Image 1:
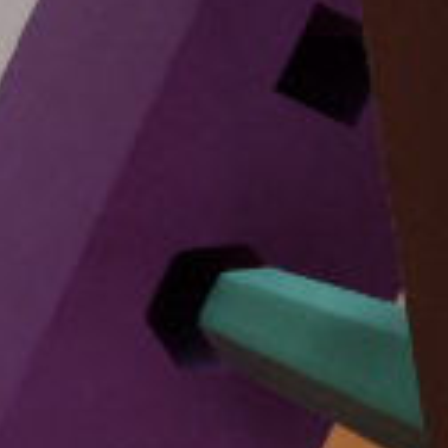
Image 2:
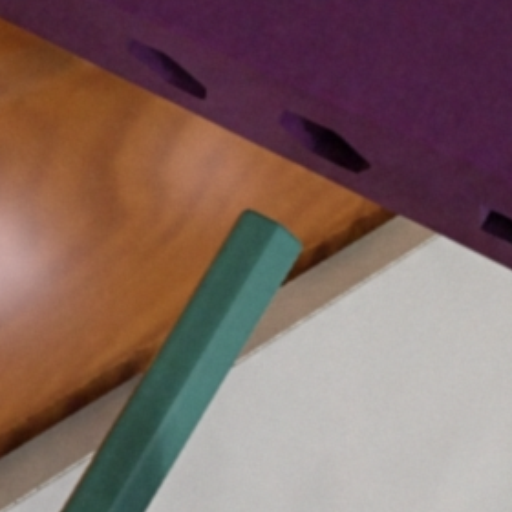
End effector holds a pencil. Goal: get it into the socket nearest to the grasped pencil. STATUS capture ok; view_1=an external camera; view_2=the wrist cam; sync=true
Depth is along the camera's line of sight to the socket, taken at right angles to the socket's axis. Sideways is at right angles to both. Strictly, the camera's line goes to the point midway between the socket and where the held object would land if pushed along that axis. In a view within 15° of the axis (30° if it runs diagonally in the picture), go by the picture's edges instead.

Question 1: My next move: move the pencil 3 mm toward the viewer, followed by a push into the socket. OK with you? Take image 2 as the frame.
No. That move goes the wrong way. Swing the pencil's tail end 8° away from the viewer, pivoting on its leading end. Move the pencil 3 mm away from the viewer. Then guide it straight in.

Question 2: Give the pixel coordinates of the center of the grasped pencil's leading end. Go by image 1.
(248, 316)

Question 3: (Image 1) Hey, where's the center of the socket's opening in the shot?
(216, 309)

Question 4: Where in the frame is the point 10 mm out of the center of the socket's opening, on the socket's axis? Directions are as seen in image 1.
(262, 335)

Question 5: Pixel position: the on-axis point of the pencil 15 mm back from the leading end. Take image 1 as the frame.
(314, 343)

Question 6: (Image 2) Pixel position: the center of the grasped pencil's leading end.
(271, 228)

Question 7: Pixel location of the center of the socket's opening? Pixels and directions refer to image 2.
(323, 143)

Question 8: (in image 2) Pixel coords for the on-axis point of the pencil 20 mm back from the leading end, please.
(181, 378)

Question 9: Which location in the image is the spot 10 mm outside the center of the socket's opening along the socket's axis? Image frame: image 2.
(278, 218)

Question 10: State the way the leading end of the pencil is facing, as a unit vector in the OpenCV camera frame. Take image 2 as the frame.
[0.51, -0.86, 0.03]

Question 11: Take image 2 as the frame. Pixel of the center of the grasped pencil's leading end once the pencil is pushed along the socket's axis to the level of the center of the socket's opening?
(325, 137)

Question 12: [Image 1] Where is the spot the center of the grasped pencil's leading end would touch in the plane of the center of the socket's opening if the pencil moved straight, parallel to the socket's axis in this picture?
(195, 287)

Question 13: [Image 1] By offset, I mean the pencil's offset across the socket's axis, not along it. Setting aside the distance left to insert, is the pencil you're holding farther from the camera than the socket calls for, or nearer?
Nearer

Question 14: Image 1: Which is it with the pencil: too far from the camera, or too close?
Too close to the camera, 3 mm.
